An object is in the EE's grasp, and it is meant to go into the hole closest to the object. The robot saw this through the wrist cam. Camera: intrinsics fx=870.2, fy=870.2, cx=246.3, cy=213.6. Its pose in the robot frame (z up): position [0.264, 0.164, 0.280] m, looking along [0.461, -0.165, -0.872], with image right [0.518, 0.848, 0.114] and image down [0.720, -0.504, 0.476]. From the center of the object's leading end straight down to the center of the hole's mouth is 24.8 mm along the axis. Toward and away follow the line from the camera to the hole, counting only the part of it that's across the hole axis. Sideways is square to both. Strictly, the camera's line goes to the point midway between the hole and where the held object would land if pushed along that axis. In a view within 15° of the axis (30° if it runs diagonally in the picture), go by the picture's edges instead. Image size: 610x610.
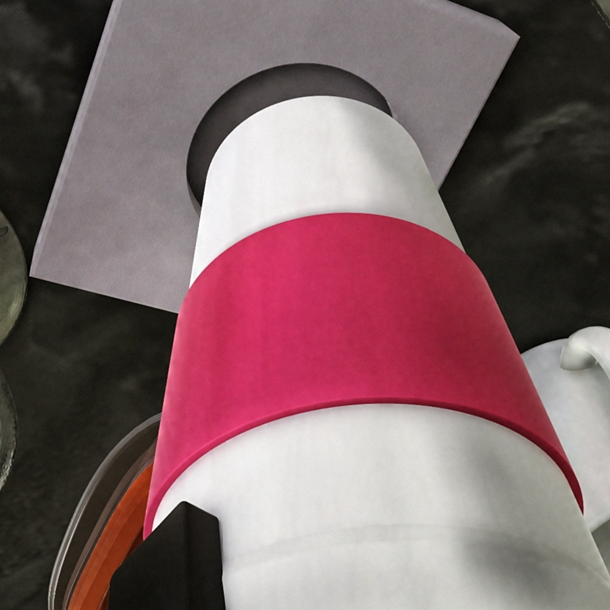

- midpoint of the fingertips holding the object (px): x=188, y=561
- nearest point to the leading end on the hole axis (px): x=310, y=203
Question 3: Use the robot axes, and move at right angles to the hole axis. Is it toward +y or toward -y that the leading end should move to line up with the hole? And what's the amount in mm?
-y, 3.7 mm
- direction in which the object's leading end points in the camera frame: [-0.01, -0.60, 0.80]
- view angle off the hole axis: 27.5°
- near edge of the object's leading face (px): x=278, y=100
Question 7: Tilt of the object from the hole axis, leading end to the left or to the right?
right
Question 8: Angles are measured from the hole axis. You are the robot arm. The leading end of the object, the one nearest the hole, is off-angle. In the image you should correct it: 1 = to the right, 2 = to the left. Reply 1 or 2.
2
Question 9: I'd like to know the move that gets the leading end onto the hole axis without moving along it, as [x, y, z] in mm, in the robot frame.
[3.6, -3.7, 0.0]
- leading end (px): x=315, y=189
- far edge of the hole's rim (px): x=331, y=255
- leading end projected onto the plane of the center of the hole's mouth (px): x=301, y=155
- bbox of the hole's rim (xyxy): [186, 63, 405, 263]
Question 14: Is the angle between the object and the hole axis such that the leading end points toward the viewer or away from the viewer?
toward
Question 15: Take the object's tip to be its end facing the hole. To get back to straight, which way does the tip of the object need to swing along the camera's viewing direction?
Away from the camera
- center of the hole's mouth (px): x=297, y=169
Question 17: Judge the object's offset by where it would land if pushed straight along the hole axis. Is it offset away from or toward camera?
Toward
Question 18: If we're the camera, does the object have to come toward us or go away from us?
away from us
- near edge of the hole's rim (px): x=258, y=72
